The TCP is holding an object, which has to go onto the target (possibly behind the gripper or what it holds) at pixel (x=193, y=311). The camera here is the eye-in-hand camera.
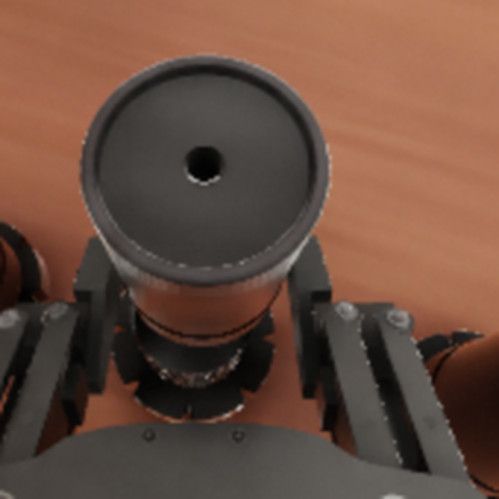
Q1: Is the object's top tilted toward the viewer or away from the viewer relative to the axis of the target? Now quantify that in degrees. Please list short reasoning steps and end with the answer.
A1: If it were straight, the object would be seen about 19° from end-on
It's seen about 13° from end-on
Its top leans 19 - 13 = 6° toward the viewer, so its leading end points away from the viewer
So: Toward, 6°
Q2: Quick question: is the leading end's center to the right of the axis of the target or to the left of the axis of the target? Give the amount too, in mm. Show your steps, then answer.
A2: Leading end at [201, 269], target at [193, 311]
Gap along the axis ≈ 6.4 mm
Pushed straight on, it lands at [201, 276]
Its miss has a component of 8.8 px to the right
Scale that way ≈ 3.42 px/mm
Offset = 8.8 / 3.42 = 2.6 mm
So: Right, 2.6 mm
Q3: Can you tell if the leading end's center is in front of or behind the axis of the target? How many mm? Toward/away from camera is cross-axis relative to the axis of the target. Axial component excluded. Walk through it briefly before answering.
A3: Leading end at [201, 269], target at [193, 311]
Gap along the axis ≈ 6.4 mm
Pushed straight on, it lands at [201, 276]
Its miss has a component of 34.9 px away from the viewer
Scale that way ≈ 3.32 px/mm
Offset = 34.9 / 3.32 = 10.5 mm
So: Behind, 10.5 mm
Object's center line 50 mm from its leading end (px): [203, 211]
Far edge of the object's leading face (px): [200, 198]
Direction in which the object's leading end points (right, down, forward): [0.02, 0.33, 0.94]
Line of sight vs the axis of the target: 14°
